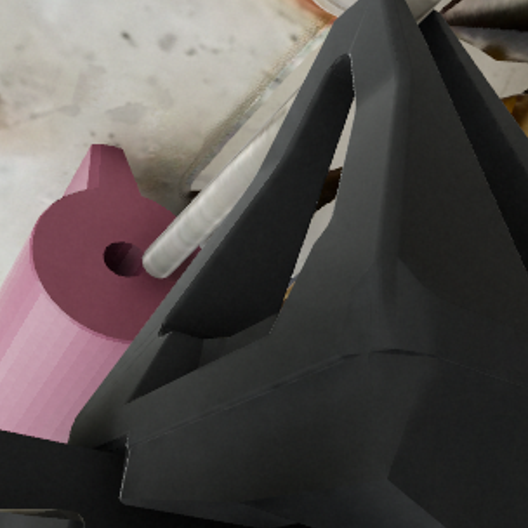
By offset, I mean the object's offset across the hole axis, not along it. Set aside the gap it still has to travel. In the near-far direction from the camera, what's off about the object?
It's too far from the camera.
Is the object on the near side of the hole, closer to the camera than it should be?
No
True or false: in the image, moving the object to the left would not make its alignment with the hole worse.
True
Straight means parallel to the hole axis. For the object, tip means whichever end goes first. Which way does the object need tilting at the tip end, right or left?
Right
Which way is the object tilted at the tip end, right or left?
Left
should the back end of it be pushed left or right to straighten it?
left
